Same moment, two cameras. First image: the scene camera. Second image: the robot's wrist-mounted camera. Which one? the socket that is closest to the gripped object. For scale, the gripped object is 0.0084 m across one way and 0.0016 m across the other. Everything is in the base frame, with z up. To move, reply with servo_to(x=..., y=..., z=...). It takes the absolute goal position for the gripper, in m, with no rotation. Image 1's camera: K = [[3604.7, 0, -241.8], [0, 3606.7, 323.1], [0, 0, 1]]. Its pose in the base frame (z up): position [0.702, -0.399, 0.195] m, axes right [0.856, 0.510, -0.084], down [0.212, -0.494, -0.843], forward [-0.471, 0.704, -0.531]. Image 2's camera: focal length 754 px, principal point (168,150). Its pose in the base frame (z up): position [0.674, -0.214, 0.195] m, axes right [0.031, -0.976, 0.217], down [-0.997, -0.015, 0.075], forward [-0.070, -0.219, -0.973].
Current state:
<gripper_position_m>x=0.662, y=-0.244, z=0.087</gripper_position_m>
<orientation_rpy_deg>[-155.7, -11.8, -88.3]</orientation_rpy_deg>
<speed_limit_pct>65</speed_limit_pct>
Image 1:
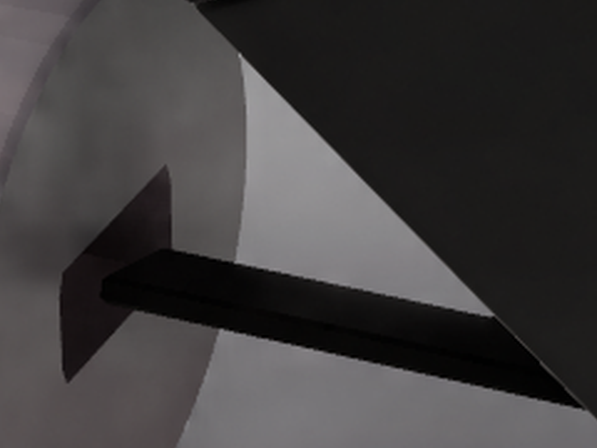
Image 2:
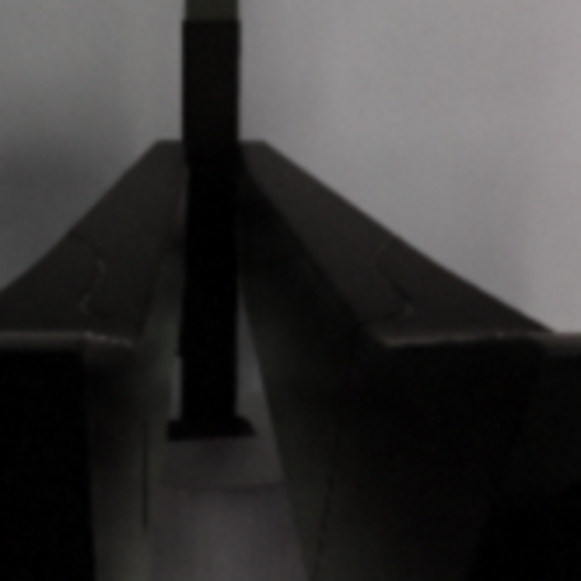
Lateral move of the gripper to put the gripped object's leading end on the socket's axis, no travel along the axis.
servo_to(x=0.662, y=-0.244, z=0.087)
